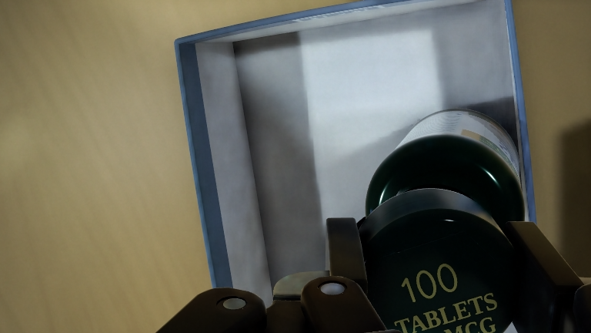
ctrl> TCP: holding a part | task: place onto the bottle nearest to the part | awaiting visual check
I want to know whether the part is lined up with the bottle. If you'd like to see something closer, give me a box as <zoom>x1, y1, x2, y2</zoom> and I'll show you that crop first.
<zoom>290, 73, 550, 333</zoom>
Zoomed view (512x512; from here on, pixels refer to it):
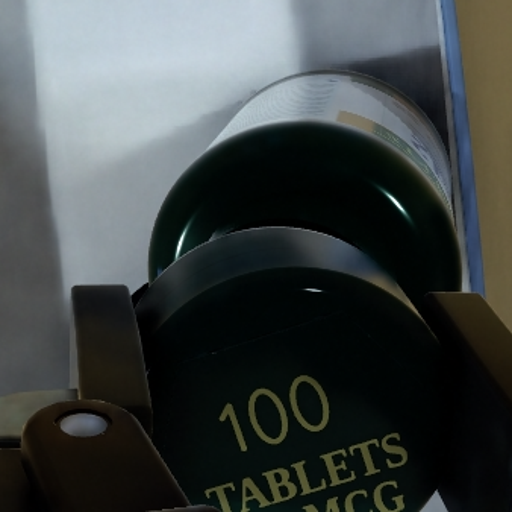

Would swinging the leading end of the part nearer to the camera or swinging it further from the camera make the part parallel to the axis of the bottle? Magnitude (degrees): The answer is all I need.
Further, 2 deg

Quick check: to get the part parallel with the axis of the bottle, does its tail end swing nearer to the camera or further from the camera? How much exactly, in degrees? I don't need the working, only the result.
Nearer, 2 deg

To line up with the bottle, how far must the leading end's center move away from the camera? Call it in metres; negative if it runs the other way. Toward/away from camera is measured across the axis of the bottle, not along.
0.000

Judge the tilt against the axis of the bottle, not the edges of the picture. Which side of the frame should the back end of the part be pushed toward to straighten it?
Left

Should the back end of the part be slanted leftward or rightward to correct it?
It should be slanted leftward.

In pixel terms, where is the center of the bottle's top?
(284, 322)

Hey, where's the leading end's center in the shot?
(269, 367)

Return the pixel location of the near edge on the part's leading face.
(313, 228)

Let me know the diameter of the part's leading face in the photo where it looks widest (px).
304 px

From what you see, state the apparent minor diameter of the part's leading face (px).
274 px

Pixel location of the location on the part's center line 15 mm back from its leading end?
(287, 420)

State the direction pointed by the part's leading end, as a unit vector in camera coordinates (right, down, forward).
[0.04, -0.29, 0.96]

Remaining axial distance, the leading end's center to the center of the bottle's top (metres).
0.020 m

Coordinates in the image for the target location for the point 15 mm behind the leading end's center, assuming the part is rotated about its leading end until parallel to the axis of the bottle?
(256, 408)

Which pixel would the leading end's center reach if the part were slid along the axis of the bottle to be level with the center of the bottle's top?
(283, 322)
